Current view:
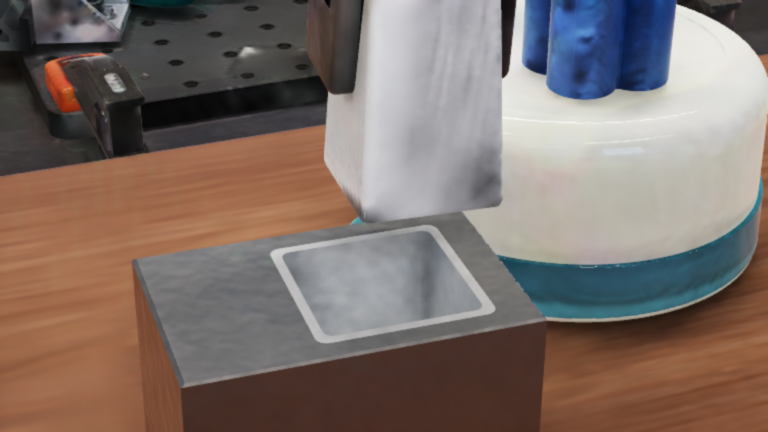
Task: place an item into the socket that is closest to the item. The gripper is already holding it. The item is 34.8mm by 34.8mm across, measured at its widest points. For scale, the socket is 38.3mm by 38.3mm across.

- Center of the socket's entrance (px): (379, 280)
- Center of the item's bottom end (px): (411, 184)
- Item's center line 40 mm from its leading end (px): (415, 27)
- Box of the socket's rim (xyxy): [279, 229, 485, 337]
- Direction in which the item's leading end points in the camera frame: [-0.02, 0.88, 0.47]
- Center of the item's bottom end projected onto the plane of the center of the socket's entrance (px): (410, 248)
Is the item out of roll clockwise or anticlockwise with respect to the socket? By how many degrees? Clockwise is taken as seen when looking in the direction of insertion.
Clockwise, 1°
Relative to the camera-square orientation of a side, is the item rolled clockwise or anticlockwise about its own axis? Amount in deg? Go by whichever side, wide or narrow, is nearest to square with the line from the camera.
Anticlockwise, 19°
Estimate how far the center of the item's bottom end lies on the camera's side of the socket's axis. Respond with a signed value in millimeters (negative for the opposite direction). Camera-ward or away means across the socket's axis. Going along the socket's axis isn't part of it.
-15
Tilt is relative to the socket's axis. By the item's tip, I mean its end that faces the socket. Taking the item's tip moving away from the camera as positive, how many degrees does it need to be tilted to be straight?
2°
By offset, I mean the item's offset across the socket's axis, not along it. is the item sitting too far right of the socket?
yes
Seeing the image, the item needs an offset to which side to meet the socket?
The left
